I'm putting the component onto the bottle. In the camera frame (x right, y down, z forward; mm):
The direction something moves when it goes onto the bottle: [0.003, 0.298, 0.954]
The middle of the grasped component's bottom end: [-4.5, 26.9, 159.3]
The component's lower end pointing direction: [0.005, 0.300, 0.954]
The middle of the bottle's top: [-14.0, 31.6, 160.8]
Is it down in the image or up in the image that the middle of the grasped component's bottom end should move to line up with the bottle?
down
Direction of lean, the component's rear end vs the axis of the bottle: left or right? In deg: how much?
0°
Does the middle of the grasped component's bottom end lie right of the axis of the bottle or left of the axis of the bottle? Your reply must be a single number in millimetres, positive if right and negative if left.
9.5
